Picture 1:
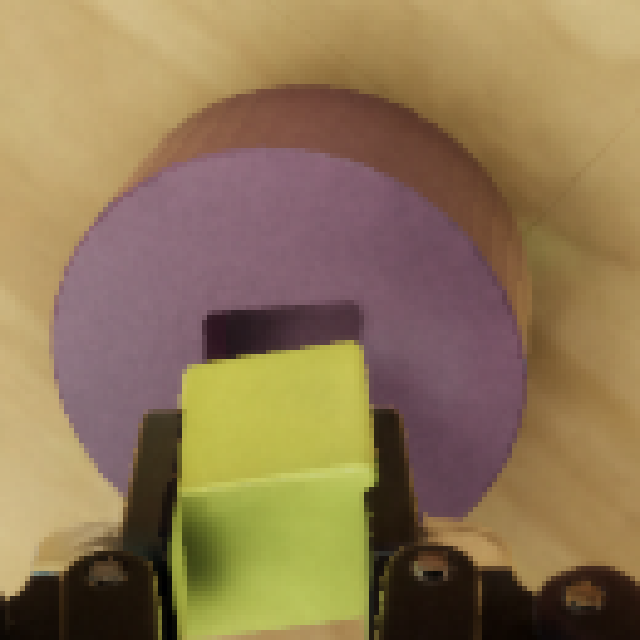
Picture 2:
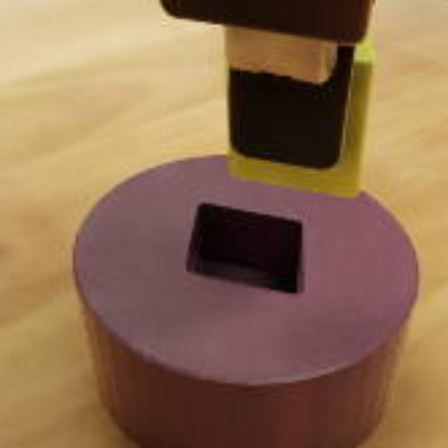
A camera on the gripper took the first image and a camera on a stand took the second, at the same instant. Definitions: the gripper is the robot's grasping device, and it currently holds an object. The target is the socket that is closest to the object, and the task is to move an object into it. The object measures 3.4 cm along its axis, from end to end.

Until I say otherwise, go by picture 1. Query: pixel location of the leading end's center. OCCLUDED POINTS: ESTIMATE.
(273, 426)
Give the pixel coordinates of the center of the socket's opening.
(281, 378)
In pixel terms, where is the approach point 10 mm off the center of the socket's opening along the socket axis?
(271, 404)
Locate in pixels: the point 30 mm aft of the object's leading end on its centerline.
(273, 538)
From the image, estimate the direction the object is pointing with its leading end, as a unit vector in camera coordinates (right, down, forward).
[0.01, -0.60, 0.80]
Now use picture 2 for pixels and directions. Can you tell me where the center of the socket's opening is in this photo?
(247, 245)
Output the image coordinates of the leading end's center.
(295, 146)
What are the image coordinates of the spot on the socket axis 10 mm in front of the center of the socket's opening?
(248, 214)
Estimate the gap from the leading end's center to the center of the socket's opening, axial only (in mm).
34.8 mm
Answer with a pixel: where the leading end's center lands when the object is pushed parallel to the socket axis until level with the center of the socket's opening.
(283, 265)
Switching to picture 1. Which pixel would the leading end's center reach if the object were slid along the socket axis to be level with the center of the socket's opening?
(307, 330)
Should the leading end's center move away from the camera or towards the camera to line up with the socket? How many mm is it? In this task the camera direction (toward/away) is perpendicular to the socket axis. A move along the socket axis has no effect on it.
Away, 11.7 mm
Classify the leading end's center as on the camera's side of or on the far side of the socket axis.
Camera's side
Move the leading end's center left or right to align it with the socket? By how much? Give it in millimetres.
Left, 1.5 mm
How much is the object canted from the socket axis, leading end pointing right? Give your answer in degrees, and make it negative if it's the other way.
-11
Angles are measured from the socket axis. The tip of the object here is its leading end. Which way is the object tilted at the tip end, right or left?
Left
